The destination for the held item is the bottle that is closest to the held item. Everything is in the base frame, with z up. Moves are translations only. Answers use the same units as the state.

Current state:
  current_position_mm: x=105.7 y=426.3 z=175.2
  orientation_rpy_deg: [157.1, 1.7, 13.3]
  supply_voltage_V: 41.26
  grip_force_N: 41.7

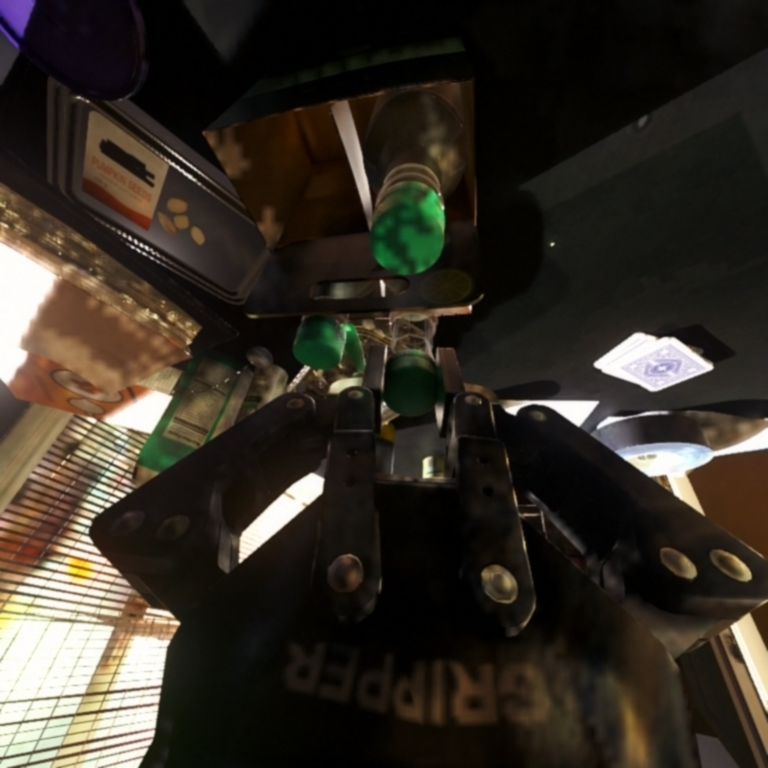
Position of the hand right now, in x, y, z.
x=105.7 y=426.3 z=175.2
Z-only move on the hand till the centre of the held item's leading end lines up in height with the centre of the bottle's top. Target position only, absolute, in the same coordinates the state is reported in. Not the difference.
x=105.7 y=426.3 z=159.9
